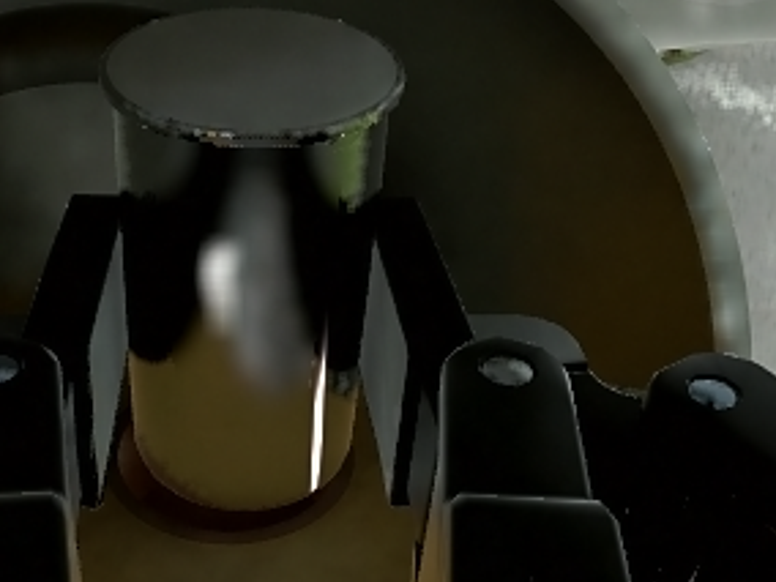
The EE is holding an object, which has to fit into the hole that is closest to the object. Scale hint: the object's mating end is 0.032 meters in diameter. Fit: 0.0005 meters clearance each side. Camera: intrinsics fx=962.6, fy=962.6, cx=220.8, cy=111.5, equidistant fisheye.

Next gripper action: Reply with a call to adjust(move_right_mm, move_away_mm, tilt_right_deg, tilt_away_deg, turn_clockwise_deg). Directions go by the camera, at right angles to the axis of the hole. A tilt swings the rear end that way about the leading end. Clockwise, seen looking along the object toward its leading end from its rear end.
adjust(-2.1, -0.5, 0, 4, 0)
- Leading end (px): [243, 432]
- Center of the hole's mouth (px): [228, 451]
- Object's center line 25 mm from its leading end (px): [246, 303]
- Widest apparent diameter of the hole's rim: 220 px
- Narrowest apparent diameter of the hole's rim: 148 px
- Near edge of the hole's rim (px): [226, 531]
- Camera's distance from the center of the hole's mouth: 14.7 cm
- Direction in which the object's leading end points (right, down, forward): [0.00, 0.89, 0.46]
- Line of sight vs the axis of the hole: 46.7°
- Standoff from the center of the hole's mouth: 3.5 mm
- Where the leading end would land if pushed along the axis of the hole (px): [242, 449]
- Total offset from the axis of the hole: 2.2 mm
